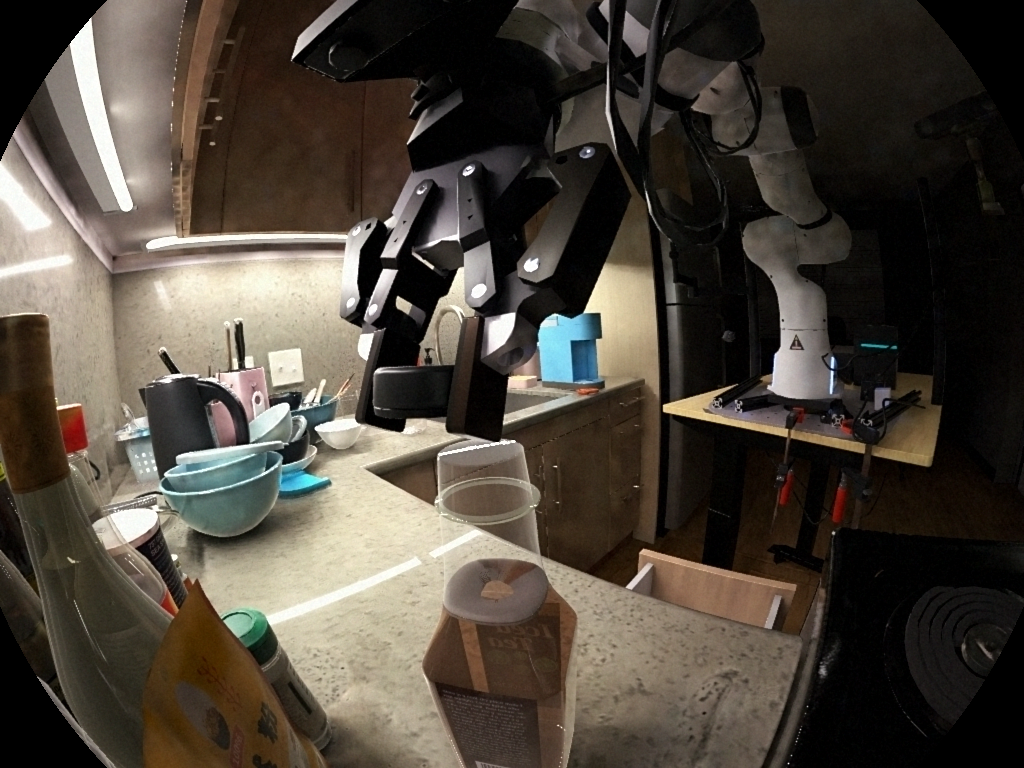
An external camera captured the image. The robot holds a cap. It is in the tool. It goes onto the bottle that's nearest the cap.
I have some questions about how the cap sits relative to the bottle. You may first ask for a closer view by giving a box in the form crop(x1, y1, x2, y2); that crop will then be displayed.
crop(320, 260, 610, 550)
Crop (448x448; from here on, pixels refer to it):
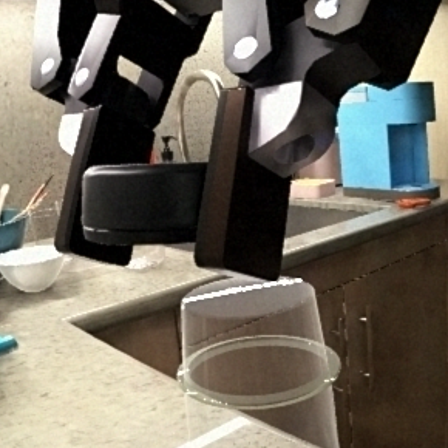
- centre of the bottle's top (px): (247, 293)
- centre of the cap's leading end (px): (168, 233)
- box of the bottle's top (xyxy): [181, 274, 314, 317]
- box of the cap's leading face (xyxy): [84, 224, 253, 245]
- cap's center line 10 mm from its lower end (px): (166, 190)
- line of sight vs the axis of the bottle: 72 deg
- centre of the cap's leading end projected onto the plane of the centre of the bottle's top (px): (176, 293)

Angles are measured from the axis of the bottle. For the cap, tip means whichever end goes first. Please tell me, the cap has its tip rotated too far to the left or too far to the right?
Too far to the left.

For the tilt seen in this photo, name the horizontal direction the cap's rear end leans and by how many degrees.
Right, 3°

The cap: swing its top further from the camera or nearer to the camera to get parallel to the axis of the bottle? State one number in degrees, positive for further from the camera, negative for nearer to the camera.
-5

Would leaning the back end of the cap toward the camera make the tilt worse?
No

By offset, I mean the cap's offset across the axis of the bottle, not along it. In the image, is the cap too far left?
Yes

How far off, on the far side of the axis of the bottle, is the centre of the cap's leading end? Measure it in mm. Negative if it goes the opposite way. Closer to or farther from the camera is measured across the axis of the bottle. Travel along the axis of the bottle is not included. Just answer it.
6

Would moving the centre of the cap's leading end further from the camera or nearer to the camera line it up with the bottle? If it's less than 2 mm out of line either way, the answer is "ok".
nearer
